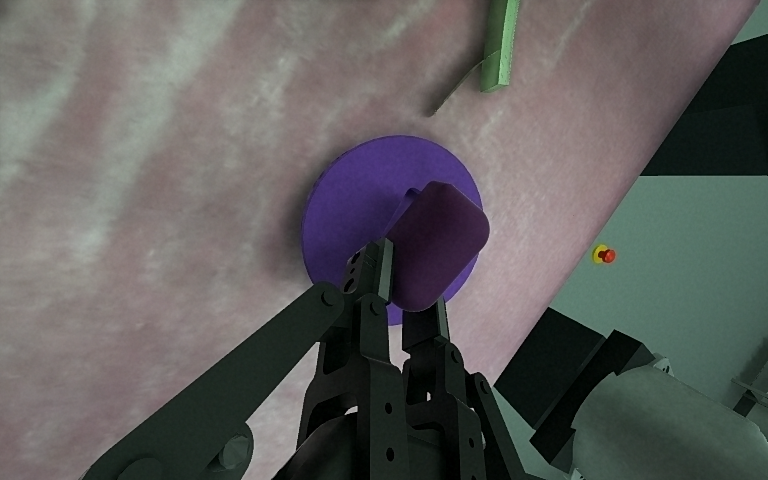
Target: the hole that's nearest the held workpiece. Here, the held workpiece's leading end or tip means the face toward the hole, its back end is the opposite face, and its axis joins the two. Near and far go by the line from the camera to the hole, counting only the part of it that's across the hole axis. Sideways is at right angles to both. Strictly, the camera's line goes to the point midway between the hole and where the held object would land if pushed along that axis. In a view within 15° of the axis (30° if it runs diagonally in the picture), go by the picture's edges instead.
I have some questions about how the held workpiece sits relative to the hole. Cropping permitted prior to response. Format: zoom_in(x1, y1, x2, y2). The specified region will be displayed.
zoom_in(280, 130, 530, 380)
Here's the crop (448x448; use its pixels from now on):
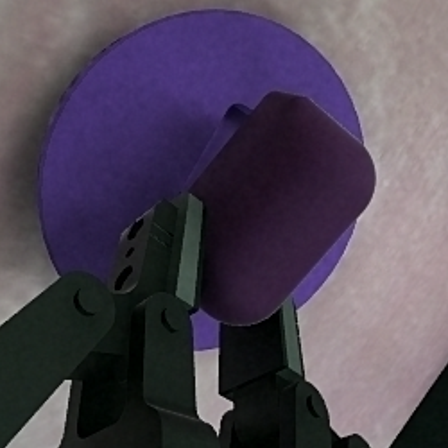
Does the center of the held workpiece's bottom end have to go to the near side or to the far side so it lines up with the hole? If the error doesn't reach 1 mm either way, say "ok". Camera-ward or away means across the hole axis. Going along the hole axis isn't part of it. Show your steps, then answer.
Leading end at (237,192), hole at (219,194)
Gap along the axis ≈ 25.3 mm
Pushed straight in, it lands at (209,177)
Its miss has a component of 17.7 px to the near side
Scale that way ≈ 2.47 px/mm
Offset = 17.7 / 2.47 = 7.2 mm
So: far side
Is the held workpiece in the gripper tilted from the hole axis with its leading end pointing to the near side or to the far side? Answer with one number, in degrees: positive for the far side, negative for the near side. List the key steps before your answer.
If it were straight, the held workpiece would be seen about 27° from end-on
It's seen about 27° from end-on
Its back end leans 27 - 27 = 0°
So: 0
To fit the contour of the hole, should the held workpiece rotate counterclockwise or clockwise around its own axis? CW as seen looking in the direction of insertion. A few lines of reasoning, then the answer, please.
Across its leading end, its midline runs from (173,268) to (303,112)
Matched to the hole, that would run from (184,274) to (293,104)
So it's rolled about 8° clockwise
So: counterclockwise
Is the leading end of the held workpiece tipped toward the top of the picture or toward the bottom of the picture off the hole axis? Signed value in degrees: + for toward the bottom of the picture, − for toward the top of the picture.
-5
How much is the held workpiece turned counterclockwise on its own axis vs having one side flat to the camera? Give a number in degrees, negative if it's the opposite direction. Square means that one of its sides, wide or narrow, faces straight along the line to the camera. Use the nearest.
+1
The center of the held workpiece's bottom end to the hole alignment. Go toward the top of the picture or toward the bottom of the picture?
down
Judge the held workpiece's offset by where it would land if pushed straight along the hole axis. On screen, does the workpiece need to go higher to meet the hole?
No
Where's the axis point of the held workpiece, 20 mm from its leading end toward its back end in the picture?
(263,213)
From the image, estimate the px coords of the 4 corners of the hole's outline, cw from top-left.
(234,97), (292,137), (206,283), (143,253)
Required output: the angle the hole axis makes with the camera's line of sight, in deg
26°
